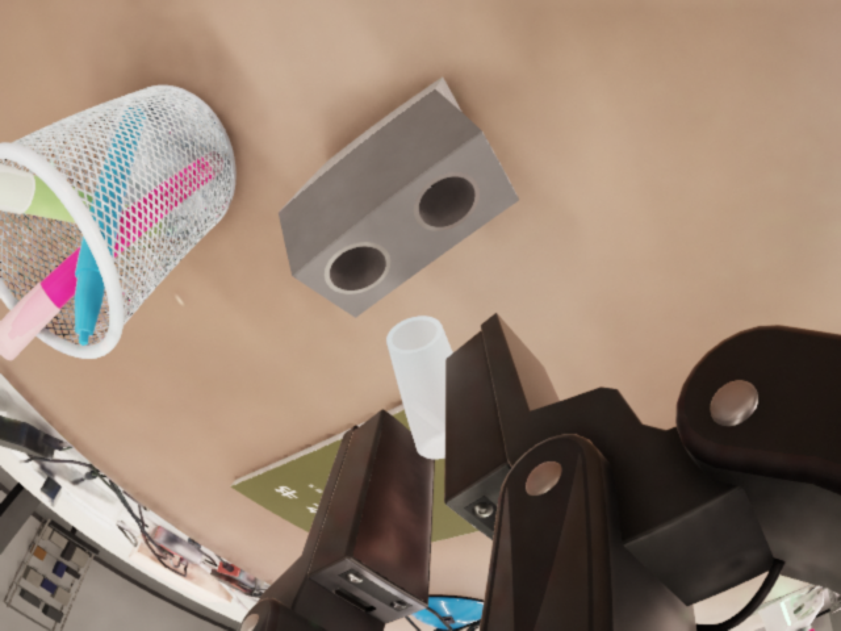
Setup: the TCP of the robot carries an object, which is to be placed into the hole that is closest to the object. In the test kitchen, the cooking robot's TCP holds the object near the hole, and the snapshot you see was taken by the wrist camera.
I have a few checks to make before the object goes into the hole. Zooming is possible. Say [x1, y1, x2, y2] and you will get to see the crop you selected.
[260, 190, 510, 440]
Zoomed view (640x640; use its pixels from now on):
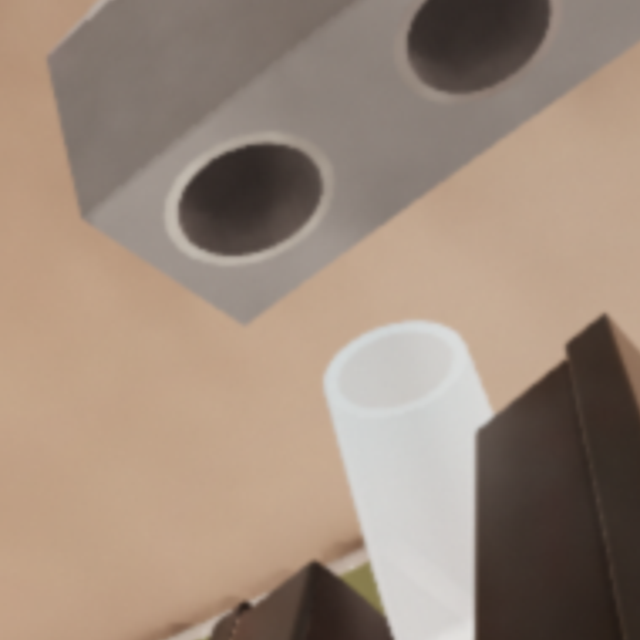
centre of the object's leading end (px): (396, 371)
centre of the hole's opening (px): (250, 201)
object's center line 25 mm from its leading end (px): (465, 580)
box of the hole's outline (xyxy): [177, 142, 322, 256]
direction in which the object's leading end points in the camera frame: [-0.26, -0.73, 0.63]
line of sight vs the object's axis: 53 deg
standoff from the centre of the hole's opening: 26.4 mm
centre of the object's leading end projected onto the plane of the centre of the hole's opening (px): (318, 202)

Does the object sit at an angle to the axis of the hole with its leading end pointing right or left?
right

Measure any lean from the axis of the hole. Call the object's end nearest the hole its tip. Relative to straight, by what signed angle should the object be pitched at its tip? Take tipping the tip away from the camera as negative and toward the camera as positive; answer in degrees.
+3°

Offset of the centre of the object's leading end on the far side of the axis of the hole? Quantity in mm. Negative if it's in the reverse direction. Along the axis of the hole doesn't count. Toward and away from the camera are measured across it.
4.5

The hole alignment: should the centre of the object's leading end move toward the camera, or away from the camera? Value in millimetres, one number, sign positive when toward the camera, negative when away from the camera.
4.5

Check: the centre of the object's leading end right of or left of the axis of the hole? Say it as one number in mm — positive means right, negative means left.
7.2
